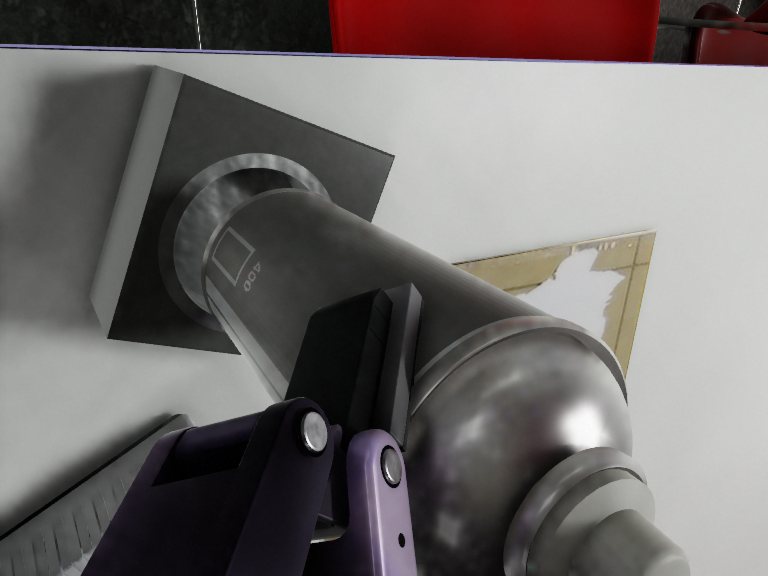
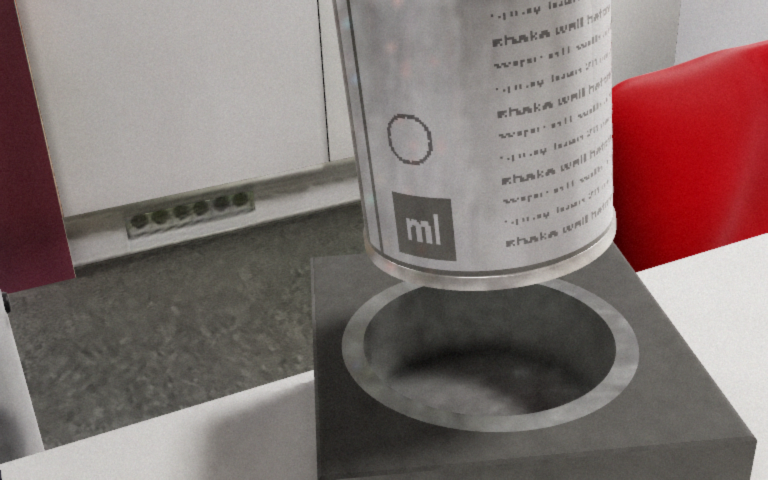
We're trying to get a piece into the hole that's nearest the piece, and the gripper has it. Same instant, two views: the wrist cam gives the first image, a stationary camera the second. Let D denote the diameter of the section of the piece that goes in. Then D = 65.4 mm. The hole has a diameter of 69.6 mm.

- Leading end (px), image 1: [285, 270]
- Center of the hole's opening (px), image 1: [255, 247]
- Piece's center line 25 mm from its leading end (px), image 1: [308, 290]
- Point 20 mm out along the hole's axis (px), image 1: [272, 262]
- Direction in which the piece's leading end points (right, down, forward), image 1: [-0.46, -0.31, 0.83]
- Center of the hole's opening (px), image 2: [487, 338]
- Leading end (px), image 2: [487, 229]
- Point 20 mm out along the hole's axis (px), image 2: [488, 275]
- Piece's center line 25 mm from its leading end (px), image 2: [481, 139]
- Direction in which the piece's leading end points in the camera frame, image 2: [0.12, 0.89, 0.43]
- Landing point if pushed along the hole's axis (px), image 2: [486, 336]
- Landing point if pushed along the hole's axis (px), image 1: [255, 245]

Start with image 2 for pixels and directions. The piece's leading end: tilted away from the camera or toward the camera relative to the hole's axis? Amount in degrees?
0.3° toward

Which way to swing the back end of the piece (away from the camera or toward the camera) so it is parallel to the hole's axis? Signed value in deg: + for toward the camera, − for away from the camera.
0.3

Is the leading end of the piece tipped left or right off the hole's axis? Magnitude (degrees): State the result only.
4.6° right

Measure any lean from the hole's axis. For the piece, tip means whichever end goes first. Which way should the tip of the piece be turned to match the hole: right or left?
Left
